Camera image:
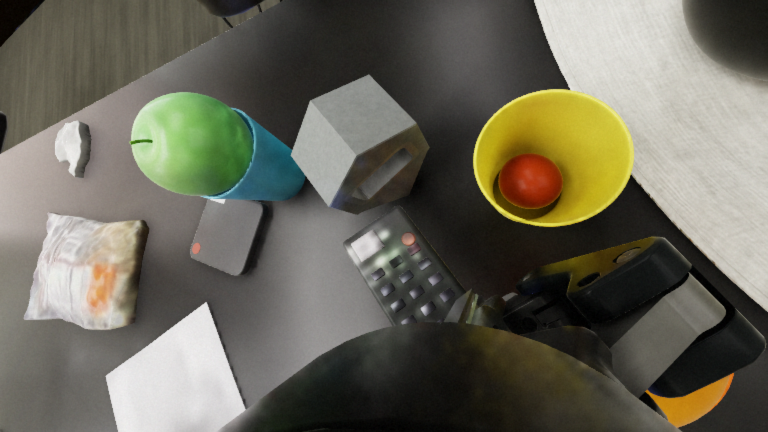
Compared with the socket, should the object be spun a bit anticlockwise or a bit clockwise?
anticlockwise
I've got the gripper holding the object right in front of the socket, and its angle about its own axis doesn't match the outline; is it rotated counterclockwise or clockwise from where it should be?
It's rotated 14.2° clockwise from where it should be.
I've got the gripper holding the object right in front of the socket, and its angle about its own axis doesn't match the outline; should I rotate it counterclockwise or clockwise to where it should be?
Rotate it 14.2° counterclockwise.
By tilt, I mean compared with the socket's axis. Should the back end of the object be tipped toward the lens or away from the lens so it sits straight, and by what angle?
Away from the lens, 5.9°
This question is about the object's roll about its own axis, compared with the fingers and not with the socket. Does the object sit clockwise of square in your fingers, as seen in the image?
Yes
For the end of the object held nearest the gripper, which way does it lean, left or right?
left
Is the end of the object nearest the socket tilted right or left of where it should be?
right
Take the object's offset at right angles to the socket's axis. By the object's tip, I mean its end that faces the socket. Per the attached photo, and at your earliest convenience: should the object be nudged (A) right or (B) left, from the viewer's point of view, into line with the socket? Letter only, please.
A
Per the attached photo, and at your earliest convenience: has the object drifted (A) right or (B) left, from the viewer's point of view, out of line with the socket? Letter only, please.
B
